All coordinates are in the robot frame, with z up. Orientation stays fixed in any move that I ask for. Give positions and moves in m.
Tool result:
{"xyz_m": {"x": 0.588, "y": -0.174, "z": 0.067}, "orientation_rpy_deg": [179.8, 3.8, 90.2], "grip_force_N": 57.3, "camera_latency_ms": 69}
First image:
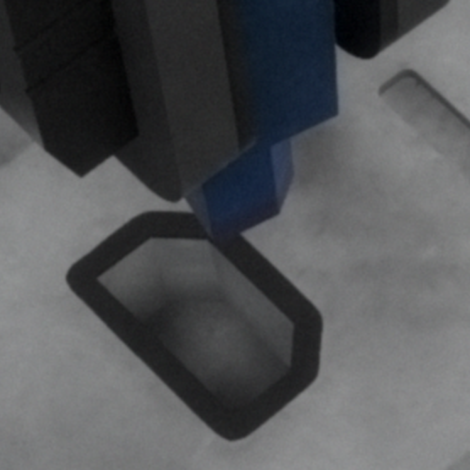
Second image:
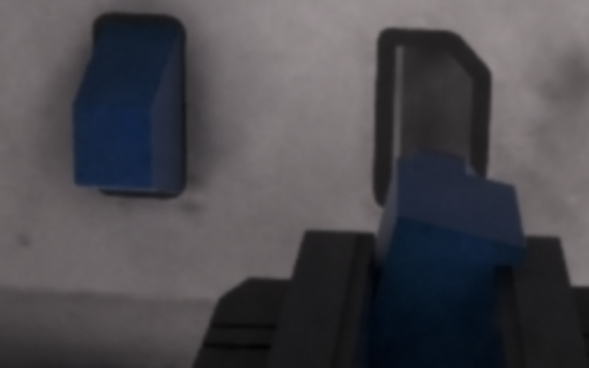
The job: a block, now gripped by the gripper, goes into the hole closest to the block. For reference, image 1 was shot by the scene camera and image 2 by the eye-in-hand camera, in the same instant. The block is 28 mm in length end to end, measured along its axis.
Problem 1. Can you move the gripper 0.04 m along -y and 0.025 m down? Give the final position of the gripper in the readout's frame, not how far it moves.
{"x": 0.588, "y": -0.214, "z": 0.042}
